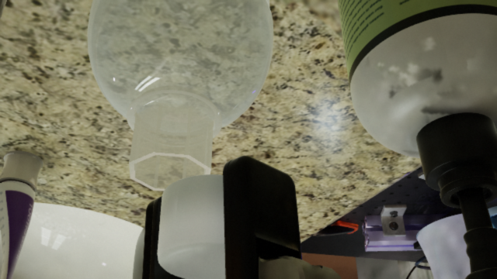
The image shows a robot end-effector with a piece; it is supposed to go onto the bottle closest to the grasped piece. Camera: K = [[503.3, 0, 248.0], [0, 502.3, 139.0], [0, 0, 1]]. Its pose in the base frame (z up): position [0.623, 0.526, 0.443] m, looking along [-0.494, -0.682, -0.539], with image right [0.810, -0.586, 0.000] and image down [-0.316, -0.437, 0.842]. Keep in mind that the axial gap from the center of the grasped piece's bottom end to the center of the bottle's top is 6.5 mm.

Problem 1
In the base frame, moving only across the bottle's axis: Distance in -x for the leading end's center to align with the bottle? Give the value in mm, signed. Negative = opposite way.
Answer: 9
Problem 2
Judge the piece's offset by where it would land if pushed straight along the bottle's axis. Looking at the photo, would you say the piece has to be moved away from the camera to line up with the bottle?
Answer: No
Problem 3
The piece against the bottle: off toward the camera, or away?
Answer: away
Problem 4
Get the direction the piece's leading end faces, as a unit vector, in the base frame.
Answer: [0.00, -0.01, -1.00]
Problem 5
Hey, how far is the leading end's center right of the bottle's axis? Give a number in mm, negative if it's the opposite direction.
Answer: 13
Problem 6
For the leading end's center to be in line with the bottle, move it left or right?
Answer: Left
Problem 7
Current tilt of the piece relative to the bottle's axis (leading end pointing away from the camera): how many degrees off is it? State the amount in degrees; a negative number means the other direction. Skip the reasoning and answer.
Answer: 0
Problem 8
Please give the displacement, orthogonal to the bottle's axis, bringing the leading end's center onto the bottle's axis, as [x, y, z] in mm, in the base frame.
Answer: [-8.5, 9.8, 0.0]
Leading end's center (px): [215, 199]
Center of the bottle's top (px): [169, 173]
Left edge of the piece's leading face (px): [162, 196]
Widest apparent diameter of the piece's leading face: 106 px
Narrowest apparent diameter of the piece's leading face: 47 px
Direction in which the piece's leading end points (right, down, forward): [0.00, -0.84, 0.55]
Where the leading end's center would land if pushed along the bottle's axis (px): [216, 178]
